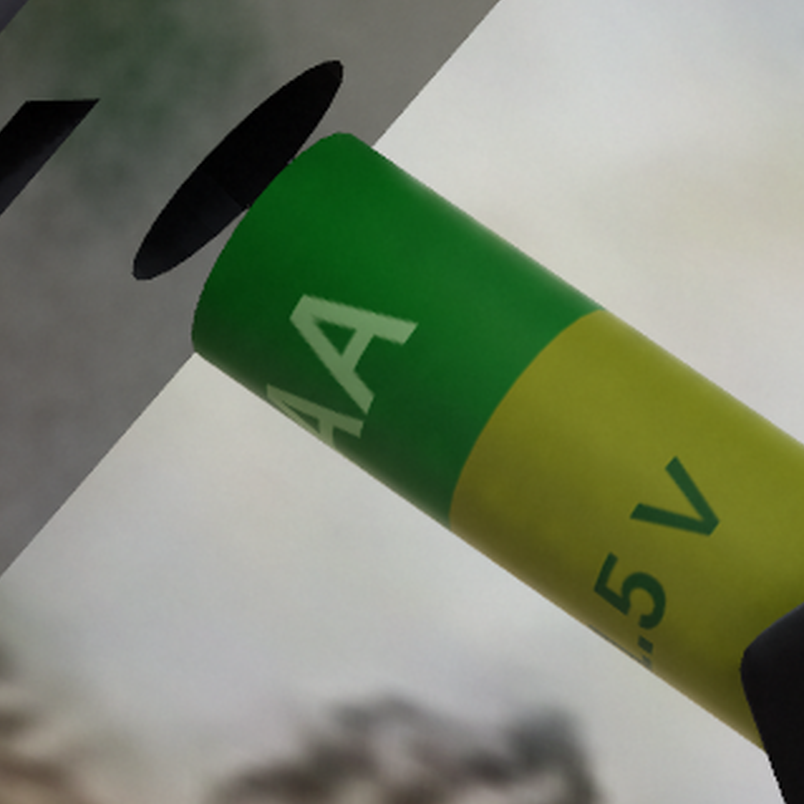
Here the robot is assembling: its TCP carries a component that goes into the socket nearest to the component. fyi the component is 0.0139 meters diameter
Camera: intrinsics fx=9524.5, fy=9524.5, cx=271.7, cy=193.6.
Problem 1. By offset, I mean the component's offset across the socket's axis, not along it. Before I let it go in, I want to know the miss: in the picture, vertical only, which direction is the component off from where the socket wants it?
Down
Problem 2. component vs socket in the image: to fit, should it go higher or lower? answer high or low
high
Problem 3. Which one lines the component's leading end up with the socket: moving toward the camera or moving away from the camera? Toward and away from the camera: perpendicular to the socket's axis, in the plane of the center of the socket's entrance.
Away
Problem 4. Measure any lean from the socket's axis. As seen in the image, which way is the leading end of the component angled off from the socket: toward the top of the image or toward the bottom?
bottom
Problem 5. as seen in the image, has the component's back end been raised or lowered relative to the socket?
it's been raised.
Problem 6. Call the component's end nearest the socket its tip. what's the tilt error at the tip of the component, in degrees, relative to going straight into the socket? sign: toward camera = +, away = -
-7°
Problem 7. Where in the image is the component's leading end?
(255, 231)
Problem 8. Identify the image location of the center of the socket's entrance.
(238, 170)
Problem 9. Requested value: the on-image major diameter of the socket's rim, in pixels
298
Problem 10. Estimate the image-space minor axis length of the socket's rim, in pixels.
65
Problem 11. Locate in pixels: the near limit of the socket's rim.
(214, 147)
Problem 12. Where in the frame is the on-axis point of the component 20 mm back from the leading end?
(559, 442)
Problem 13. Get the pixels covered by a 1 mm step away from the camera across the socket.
4.2
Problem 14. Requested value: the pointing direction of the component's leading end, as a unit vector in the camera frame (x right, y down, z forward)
[-0.78, -0.54, 0.32]
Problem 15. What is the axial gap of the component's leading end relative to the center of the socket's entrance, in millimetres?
4.0
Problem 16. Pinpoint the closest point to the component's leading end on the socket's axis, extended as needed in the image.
(291, 222)
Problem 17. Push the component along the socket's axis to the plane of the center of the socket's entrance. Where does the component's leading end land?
(201, 179)
